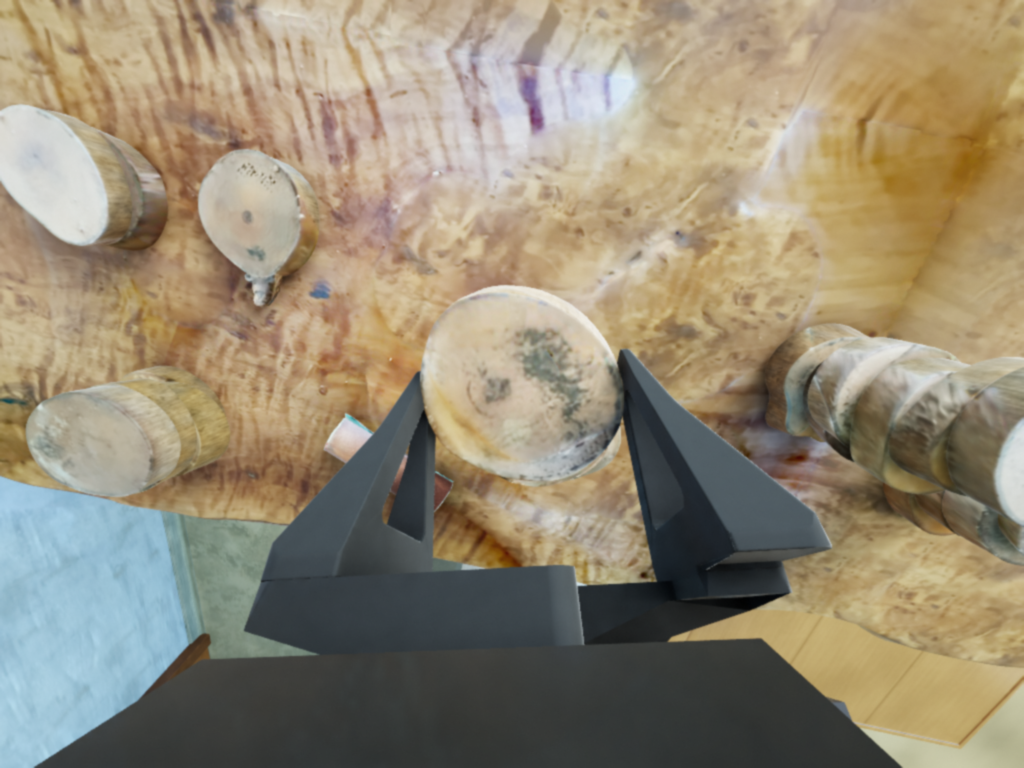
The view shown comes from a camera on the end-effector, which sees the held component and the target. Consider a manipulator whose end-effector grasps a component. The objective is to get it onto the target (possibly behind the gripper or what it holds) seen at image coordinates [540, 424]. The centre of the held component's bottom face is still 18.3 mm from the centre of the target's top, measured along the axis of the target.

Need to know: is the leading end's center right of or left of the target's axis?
Left
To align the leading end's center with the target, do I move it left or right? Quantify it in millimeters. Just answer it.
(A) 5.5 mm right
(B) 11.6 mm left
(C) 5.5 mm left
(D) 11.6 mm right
A
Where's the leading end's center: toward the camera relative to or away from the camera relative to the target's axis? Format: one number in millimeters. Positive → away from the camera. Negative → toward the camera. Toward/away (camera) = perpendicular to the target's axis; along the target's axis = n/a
-31.5
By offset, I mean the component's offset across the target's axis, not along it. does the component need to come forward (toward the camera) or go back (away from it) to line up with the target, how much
back, 31.5 mm
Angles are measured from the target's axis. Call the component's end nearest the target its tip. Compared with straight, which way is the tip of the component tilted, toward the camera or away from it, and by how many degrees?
Toward the camera, 3°
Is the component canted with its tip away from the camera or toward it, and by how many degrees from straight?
Tip toward the camera, 3°
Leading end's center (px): (526, 374)
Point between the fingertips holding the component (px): (520, 369)
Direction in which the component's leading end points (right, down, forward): [0.03, -0.35, 0.94]
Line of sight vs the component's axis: 19°
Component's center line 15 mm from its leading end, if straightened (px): (526, 384)
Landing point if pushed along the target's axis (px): (526, 363)
